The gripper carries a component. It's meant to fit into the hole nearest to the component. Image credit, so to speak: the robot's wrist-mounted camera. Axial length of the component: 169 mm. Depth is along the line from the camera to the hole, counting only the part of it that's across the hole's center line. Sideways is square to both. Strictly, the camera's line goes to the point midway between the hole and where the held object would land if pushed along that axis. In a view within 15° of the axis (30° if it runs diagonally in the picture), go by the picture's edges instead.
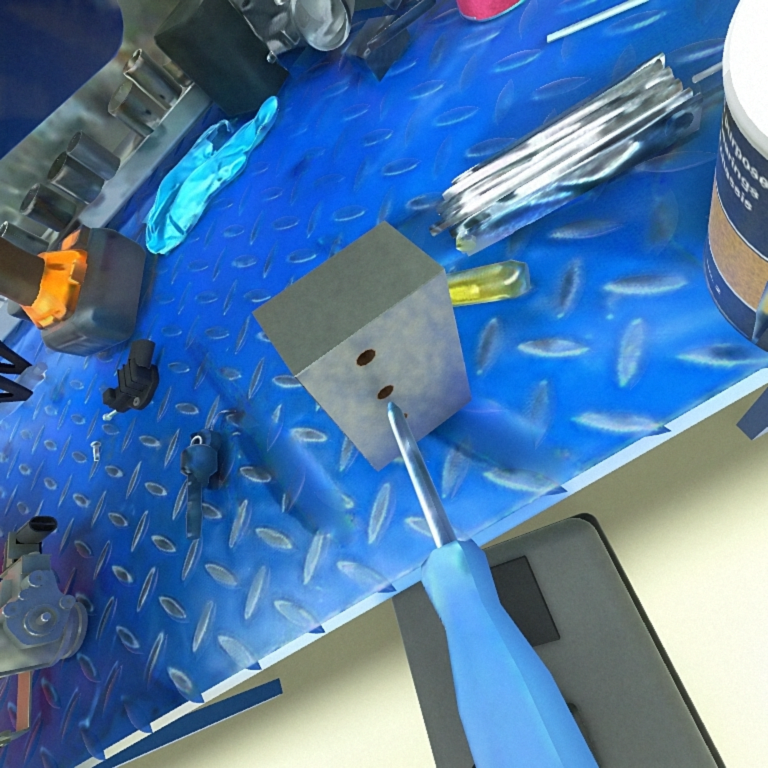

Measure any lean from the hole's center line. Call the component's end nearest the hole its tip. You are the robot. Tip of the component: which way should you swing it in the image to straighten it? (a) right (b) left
b

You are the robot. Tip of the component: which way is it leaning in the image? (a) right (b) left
a

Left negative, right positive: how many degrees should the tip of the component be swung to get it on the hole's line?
-10°

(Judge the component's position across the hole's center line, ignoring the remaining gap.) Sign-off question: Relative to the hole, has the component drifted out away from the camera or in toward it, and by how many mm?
Out away from the camera, 7.1 mm

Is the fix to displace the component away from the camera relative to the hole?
No

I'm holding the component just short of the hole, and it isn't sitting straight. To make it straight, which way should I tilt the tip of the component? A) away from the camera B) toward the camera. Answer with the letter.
B
